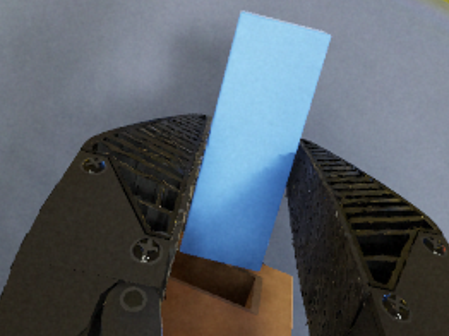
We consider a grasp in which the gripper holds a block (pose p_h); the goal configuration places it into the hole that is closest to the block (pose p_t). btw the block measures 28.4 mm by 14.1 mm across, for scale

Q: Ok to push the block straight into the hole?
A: Not yet. Swing the block's rear end 3 deg right, pivoting on its leading end. Roll it 8 deg clockwise, as seen from its rear end. Move the block 7.4 mm toward the camera. Then push it straight in.
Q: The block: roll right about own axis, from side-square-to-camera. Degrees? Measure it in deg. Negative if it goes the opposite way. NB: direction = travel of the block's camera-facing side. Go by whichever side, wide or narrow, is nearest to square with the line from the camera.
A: 6
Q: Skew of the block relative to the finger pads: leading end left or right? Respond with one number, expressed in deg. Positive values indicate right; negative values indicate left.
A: 0
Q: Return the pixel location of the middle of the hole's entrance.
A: [211, 275]
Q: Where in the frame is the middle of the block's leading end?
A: [220, 250]
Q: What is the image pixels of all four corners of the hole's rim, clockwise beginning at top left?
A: [177, 245], [255, 277], [250, 309], [163, 273]
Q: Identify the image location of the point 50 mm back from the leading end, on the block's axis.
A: [256, 119]
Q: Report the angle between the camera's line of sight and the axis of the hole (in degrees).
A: 52 deg
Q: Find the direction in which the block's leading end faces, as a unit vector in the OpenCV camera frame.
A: [-0.24, 0.95, 0.19]
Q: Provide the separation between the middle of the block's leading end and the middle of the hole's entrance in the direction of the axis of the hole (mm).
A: 5.1 mm
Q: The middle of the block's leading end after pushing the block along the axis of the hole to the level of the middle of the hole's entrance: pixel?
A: [216, 262]
